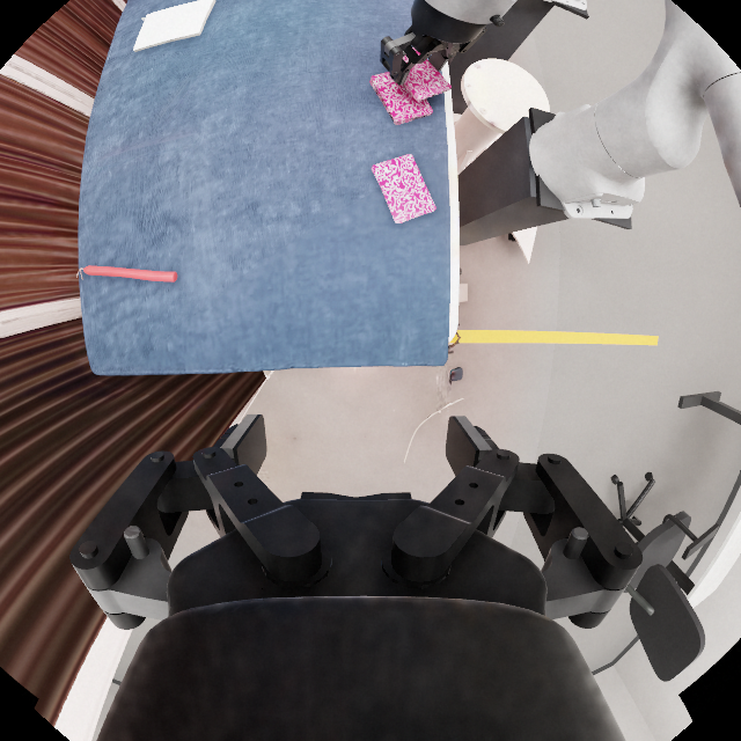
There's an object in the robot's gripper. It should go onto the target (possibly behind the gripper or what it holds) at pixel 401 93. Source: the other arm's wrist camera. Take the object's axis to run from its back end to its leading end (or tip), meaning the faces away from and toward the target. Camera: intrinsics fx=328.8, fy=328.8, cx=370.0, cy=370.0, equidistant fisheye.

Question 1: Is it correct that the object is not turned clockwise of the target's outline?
Yes
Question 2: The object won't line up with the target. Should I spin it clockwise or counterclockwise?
Spin it 11.0° clockwise.
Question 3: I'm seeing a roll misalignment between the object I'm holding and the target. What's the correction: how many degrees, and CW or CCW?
11.0° CW
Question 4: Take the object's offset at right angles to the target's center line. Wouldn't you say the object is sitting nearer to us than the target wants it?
No
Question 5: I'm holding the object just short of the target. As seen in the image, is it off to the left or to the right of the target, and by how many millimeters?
To the right, 10 mm
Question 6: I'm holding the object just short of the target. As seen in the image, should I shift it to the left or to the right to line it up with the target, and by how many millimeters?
To the left, 10 mm
